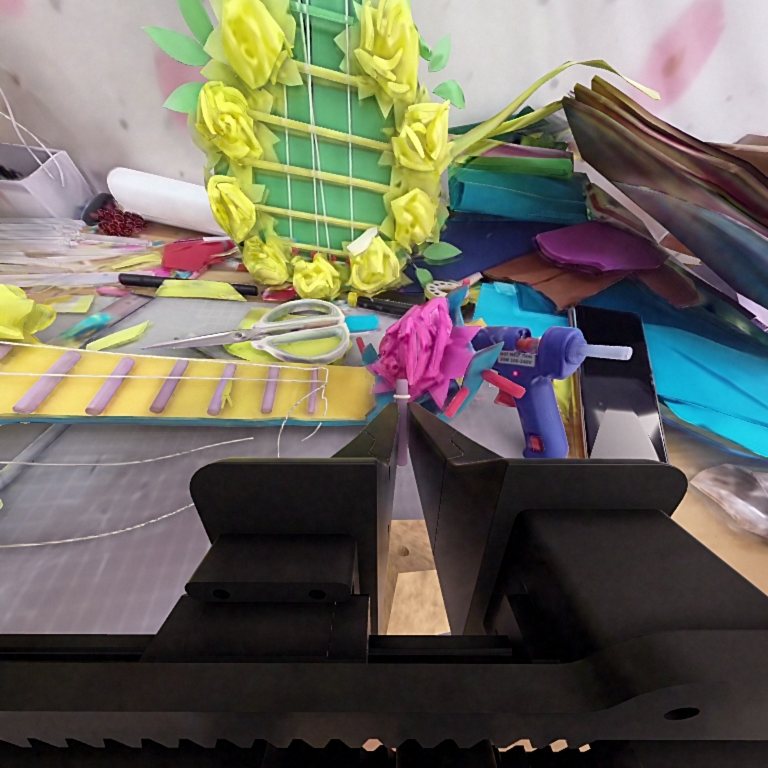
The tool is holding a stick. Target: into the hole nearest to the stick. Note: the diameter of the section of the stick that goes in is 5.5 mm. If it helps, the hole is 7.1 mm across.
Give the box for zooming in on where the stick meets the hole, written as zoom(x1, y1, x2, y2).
zoom(240, 390, 490, 640)
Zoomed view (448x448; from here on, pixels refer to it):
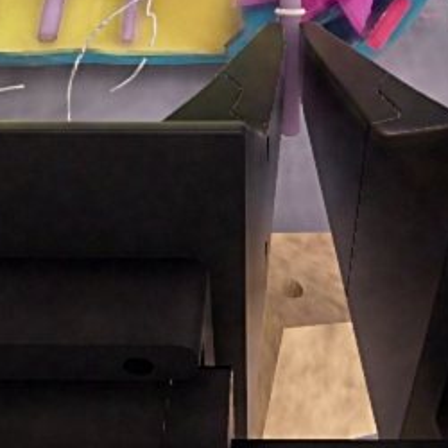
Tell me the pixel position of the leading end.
[289, 133]
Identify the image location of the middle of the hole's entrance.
[288, 287]
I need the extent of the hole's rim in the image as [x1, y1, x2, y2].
[274, 277, 303, 298]
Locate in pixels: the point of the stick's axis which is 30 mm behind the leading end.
[290, 19]
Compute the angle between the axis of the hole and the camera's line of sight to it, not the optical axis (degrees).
58°
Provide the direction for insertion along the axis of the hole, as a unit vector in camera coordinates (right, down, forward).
[-0.20, 0.98, -0.03]
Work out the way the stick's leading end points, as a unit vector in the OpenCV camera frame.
[0.00, 1.00, 0.02]
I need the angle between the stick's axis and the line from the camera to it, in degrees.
70°
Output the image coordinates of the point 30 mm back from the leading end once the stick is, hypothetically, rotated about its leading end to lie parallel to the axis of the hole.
[311, 20]
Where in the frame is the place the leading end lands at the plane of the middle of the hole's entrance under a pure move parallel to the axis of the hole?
[263, 266]
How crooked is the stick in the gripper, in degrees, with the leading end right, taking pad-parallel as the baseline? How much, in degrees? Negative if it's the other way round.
0
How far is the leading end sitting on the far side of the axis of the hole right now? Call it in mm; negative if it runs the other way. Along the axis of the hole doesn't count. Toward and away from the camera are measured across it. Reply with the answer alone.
+4.8
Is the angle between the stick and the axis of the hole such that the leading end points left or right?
Right
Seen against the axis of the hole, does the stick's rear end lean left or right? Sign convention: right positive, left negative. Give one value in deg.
-10
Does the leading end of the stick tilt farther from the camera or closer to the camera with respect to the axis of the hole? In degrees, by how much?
Farther, 5°
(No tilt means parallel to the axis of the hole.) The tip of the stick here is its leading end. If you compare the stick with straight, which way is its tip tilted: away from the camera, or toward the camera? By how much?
Away from the camera, 5 degrees
